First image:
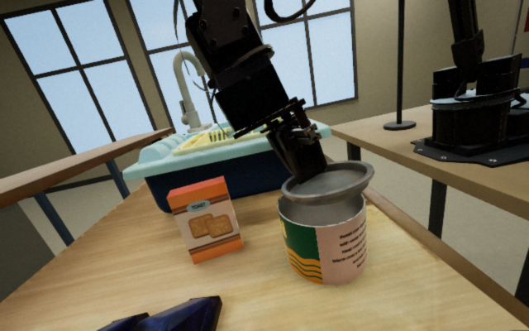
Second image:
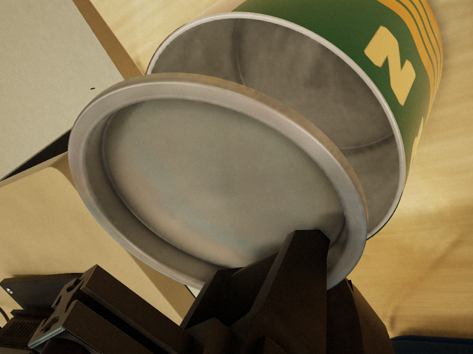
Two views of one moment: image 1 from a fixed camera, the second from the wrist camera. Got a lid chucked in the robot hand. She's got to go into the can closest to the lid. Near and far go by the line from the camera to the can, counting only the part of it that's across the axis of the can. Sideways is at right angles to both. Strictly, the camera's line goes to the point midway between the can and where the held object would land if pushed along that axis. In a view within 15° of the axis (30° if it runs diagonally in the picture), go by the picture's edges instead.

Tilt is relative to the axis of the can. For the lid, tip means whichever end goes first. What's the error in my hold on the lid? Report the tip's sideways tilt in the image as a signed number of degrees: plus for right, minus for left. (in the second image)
-10°

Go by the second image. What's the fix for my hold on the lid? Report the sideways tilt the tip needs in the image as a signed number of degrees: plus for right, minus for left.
10°

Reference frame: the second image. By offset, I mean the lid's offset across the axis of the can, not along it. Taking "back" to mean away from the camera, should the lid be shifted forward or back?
forward

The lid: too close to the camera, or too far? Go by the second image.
Too far
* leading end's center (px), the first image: (326,186)
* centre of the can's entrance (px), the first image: (318,199)
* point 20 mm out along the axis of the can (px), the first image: (315,176)
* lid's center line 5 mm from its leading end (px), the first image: (325,180)
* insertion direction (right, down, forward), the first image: [0.20, 0.92, 0.33]
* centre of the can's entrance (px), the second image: (258,153)
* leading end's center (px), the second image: (220,187)
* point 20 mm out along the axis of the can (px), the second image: (215,209)
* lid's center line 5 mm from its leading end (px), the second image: (213,202)
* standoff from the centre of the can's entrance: 8.2 mm
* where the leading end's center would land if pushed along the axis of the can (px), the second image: (236,166)
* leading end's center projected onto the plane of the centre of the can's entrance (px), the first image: (327,196)
